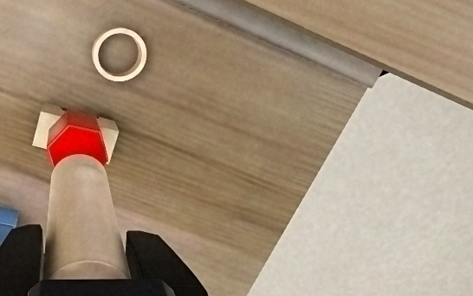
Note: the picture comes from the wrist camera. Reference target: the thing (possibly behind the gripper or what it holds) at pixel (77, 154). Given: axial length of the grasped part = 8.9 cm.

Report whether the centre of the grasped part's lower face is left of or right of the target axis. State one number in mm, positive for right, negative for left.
-0.4

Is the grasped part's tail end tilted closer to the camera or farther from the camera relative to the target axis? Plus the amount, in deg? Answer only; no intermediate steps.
0 degrees

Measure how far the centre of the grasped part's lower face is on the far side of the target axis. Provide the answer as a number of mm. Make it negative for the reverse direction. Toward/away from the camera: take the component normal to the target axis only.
-4.3

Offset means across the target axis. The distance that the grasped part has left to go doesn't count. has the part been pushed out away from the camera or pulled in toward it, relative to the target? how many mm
pulled in toward the camera, 4.3 mm

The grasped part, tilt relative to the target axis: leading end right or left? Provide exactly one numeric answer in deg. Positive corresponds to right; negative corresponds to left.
0
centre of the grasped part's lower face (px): (79, 179)
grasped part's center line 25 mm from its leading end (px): (81, 202)
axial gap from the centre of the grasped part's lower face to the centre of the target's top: 47.5 mm
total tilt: 1 degree
